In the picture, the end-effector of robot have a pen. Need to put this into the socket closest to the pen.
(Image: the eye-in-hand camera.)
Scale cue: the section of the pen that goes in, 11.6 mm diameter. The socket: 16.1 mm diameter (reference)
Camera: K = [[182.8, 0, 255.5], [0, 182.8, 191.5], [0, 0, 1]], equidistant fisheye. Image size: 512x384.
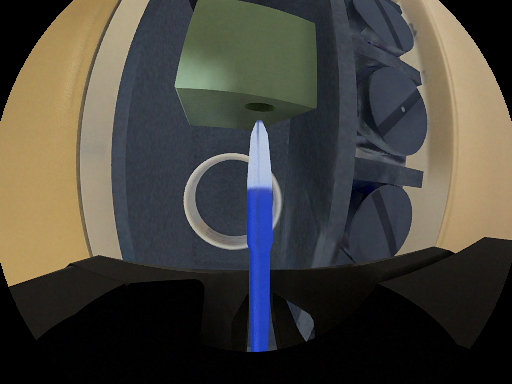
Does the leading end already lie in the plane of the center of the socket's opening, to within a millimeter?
no

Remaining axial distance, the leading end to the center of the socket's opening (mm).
7 mm

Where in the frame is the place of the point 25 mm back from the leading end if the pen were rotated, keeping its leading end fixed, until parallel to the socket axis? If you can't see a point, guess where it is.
(255, 169)

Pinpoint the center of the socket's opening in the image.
(259, 107)

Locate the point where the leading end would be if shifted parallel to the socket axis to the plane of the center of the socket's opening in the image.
(260, 108)

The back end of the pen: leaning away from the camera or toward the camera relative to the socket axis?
toward

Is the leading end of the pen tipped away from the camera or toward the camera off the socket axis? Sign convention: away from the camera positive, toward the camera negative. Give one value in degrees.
17

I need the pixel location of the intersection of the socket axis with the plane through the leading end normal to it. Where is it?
(258, 120)

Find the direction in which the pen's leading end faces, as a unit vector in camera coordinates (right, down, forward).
[0.00, -0.99, 0.11]

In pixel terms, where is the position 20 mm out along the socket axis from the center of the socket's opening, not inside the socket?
(256, 146)

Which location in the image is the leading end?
(259, 121)

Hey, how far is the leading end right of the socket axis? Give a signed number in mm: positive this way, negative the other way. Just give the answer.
0

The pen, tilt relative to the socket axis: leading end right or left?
left

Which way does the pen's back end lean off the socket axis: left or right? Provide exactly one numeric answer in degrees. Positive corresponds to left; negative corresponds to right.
-4
